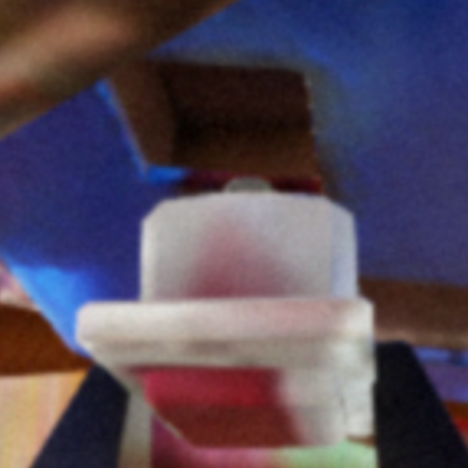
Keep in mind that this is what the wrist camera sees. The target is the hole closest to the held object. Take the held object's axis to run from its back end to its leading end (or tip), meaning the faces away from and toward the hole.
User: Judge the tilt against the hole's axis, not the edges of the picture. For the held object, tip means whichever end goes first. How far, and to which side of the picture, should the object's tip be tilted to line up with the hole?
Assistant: 7° to the right
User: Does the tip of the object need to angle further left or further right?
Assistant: Further right
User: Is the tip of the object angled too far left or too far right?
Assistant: Too far left
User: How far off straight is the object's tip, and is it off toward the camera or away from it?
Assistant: 2°, toward the camera
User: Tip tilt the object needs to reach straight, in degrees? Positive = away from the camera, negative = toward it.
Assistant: +2°
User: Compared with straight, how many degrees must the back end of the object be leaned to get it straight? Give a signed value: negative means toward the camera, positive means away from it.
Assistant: -2°
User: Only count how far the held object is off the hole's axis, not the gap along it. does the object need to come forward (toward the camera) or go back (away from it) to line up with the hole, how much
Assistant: forward, 4 mm
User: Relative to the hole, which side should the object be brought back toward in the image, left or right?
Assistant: Left
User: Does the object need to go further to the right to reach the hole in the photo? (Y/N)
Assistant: N
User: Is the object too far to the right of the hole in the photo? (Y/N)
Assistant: Y
